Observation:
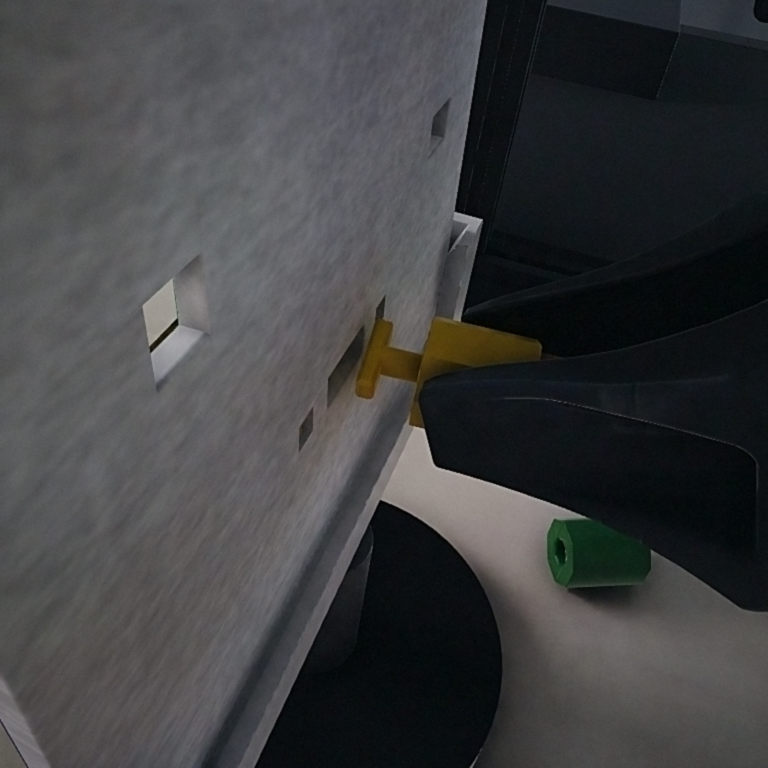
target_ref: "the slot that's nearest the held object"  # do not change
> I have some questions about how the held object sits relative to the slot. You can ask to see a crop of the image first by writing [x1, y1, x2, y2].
[300, 240, 470, 410]
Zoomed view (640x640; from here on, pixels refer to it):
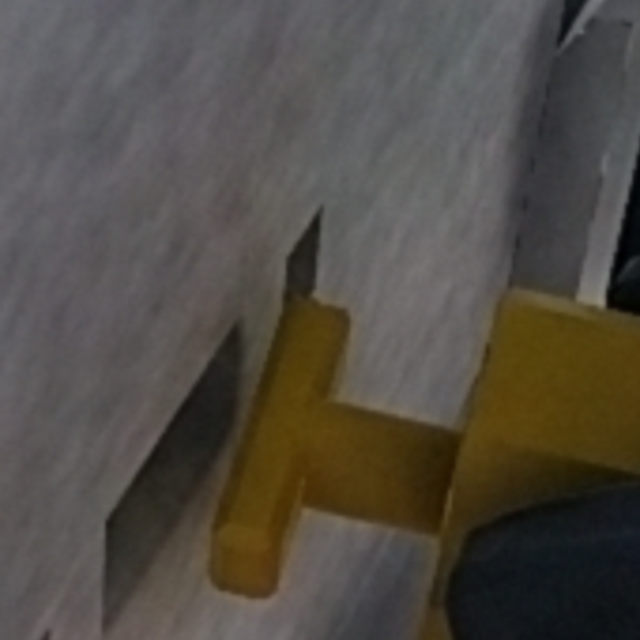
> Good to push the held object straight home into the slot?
No. Tilt the held object's back end 2° toward the bottom of the picture and 7° to the near side, pivoting on its leading end. Twist it 14° clockwise, as seen from its back end. Move the held object 3.3 mm toward the bottom of the picture and 3.6 mm to the near side. Then guide it straight in.
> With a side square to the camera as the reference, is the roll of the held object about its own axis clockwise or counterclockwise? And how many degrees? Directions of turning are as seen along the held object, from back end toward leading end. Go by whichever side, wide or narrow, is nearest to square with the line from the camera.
Clockwise, 36°
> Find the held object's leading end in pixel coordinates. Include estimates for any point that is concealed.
(246, 437)
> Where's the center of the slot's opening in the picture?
(175, 472)
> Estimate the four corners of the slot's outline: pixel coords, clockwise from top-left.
(241, 320), (233, 428), (105, 633), (110, 522)
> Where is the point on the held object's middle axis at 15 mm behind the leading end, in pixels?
(479, 492)
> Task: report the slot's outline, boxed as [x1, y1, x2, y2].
[105, 320, 241, 633]
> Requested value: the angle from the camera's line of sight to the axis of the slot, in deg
75°
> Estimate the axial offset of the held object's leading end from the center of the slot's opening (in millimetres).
2.9 mm
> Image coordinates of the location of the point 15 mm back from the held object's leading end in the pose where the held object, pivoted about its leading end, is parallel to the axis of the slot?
(474, 501)
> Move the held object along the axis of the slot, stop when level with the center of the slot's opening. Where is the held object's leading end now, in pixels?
(204, 424)
